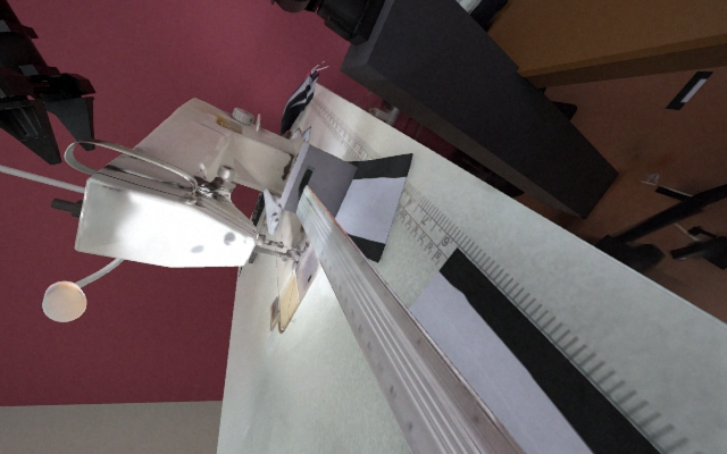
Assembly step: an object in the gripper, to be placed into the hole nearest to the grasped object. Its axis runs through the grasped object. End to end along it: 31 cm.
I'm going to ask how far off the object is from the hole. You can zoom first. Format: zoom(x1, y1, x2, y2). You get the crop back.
zoom(240, 140, 360, 260)
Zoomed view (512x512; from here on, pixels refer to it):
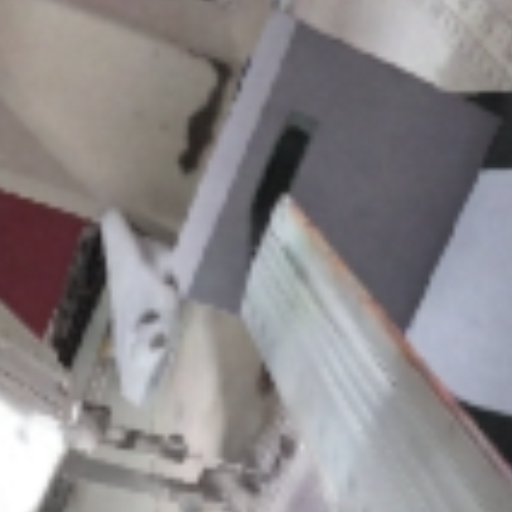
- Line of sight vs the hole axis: 17 deg

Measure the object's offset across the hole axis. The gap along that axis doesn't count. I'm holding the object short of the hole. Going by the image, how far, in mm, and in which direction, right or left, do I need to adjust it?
7 mm, right
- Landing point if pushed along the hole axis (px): (244, 225)
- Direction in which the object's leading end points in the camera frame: [-0.37, -0.37, 0.85]
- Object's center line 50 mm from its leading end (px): (306, 326)
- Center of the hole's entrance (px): (271, 192)
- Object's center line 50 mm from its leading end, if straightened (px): (308, 328)

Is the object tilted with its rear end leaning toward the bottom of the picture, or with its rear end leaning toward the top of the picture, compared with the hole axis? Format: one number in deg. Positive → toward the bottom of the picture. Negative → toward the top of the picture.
-1

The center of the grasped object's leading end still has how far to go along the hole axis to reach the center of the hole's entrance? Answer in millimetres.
Unclear at this size: about 7 to 37 mm. A closer look would settle it.
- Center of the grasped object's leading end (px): (261, 253)

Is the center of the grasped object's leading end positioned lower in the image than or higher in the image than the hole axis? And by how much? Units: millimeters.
Lower, 7 mm

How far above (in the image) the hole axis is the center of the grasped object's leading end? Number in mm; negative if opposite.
-7
